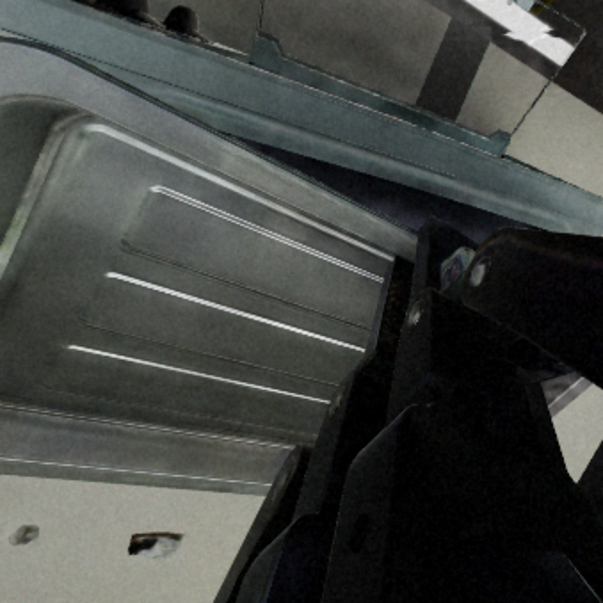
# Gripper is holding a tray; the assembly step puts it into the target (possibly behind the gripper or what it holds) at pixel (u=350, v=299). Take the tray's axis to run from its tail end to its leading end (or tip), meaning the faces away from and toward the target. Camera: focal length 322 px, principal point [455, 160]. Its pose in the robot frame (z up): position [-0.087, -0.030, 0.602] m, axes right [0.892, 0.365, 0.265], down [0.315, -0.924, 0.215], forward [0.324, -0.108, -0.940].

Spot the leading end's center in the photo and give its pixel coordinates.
[327, 357]
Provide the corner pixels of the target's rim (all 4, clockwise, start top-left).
[137, 101], [562, 232], [479, 419], [57, 392]
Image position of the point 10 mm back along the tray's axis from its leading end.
[323, 382]
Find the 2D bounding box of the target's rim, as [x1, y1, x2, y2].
[57, 101, 562, 419]
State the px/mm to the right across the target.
2.0
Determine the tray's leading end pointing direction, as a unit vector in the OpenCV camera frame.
[-0.19, -0.42, 0.89]
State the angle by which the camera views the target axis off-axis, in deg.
35
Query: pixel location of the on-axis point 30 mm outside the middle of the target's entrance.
[348, 342]
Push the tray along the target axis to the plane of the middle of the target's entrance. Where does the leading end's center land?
[335, 298]
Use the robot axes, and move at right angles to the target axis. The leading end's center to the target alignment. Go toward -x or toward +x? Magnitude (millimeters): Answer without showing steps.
7.7 mm +x
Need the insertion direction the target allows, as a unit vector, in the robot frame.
[0.00, 0.00, -1.00]
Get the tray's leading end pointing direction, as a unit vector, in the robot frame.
[-0.01, 0.22, -0.97]
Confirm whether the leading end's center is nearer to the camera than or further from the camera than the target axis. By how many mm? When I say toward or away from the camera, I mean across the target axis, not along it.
1.2 mm nearer
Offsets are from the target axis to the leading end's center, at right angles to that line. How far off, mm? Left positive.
7.6 mm
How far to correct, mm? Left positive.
-7.6 mm
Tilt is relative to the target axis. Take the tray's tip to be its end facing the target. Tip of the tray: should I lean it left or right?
Left.
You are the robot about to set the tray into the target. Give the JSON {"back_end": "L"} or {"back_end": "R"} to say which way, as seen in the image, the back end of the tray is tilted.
{"back_end": "L"}
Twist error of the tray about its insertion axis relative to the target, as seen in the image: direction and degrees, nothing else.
clockwise 14°
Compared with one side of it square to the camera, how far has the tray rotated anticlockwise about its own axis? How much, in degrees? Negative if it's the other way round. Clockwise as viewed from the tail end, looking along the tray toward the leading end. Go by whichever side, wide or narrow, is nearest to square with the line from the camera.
-24
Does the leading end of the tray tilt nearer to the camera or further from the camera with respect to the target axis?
nearer
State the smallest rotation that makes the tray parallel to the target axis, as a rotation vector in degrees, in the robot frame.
[-13, -1, 0]
